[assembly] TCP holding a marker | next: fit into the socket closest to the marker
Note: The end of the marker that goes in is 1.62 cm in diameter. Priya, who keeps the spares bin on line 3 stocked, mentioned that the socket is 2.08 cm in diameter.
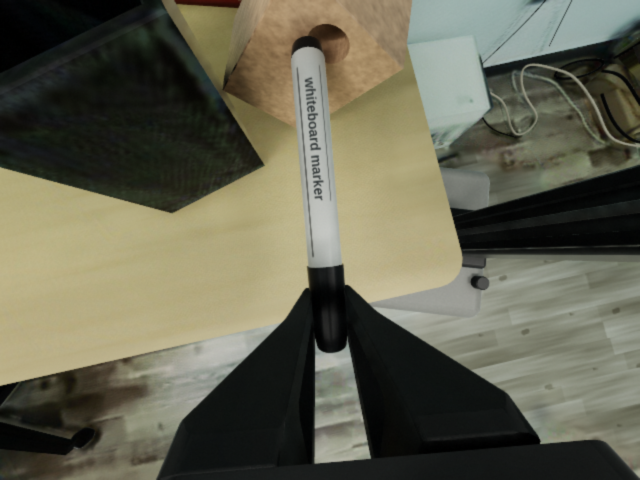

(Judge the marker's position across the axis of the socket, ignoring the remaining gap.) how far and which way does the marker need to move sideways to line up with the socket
10 mm right

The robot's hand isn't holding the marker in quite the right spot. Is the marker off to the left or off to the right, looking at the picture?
It's off to the left.

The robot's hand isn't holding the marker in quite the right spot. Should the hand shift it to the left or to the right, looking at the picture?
It should shift it to the right.

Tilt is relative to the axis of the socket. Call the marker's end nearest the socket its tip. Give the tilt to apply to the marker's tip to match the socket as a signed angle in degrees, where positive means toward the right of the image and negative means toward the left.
+13.2°

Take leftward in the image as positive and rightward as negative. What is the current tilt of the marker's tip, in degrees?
13.2°
